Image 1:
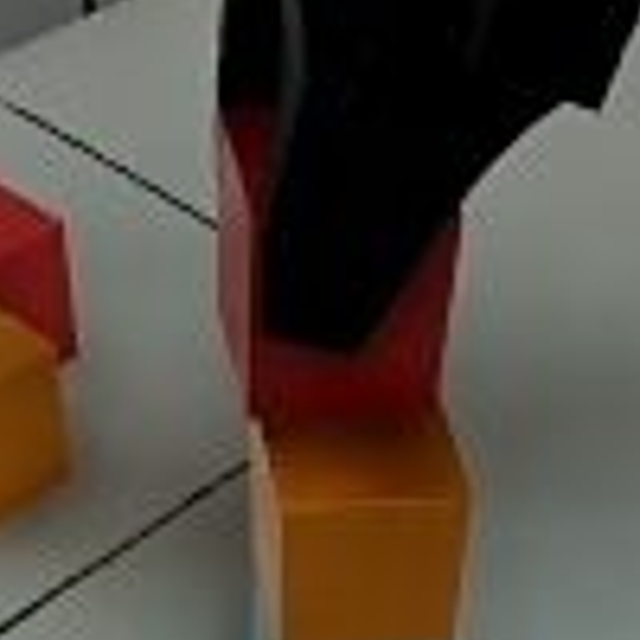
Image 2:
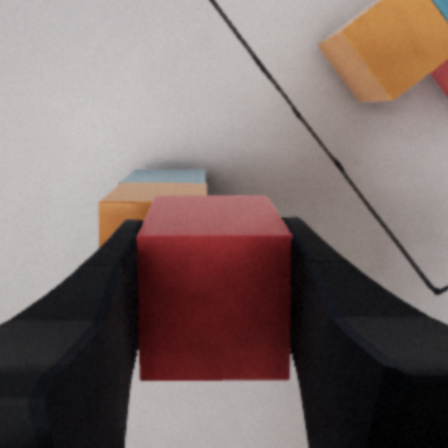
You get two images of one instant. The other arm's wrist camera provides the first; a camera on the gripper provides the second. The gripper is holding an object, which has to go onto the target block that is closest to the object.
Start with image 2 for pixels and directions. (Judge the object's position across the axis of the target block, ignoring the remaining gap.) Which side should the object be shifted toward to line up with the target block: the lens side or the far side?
the far side
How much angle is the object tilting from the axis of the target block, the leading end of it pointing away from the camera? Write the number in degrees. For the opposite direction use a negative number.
-3
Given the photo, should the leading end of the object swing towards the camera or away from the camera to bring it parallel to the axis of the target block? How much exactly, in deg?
3° away
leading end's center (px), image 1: (323, 360)
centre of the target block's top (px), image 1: (359, 439)
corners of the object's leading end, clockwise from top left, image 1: (216, 309), (395, 305), (435, 413), (245, 421)
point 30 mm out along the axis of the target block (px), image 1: (367, 298)
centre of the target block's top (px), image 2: (151, 255)
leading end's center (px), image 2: (211, 249)
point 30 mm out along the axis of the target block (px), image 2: (137, 292)
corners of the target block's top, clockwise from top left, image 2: (96, 200), (207, 202), (206, 308), (98, 306)
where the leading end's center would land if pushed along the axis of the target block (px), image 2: (211, 246)
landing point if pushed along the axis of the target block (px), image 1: (323, 376)
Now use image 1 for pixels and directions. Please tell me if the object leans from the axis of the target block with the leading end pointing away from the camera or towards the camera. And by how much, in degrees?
2° towards
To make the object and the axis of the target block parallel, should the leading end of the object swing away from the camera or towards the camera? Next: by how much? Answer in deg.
2° away
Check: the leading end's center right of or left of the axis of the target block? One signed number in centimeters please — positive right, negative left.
-0.82
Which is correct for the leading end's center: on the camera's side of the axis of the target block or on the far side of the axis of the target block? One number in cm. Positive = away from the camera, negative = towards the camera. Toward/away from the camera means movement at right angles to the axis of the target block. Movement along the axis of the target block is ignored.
2.07
